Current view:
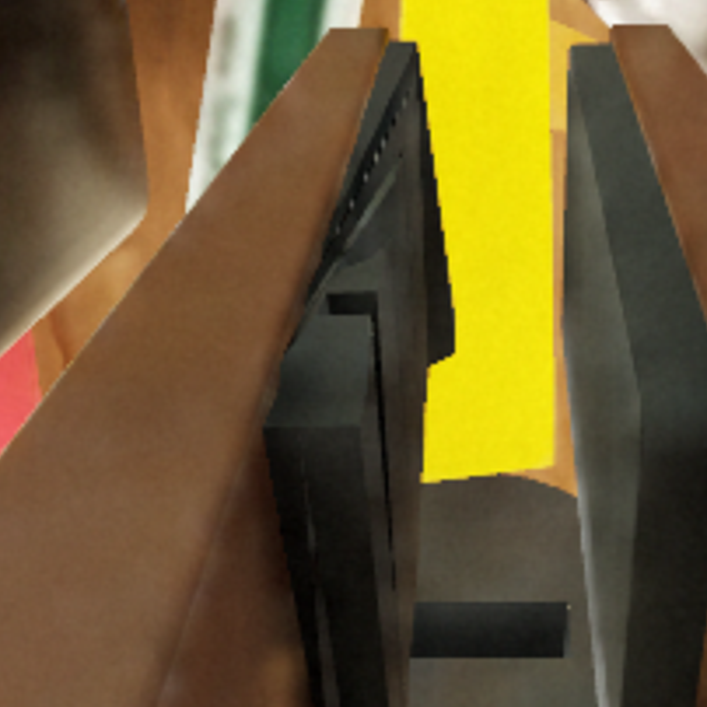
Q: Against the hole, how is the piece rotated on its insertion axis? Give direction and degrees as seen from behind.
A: Anticlockwise 9.6°
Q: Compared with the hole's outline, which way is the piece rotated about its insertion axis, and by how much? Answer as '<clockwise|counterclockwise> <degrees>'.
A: counterclockwise 9.6
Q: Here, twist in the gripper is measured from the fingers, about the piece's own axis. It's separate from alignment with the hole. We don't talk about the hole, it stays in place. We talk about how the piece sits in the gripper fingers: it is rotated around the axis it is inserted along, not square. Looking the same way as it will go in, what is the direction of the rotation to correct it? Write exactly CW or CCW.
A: CW
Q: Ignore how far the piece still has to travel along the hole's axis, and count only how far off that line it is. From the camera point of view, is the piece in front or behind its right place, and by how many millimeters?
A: Behind, 4.3 mm
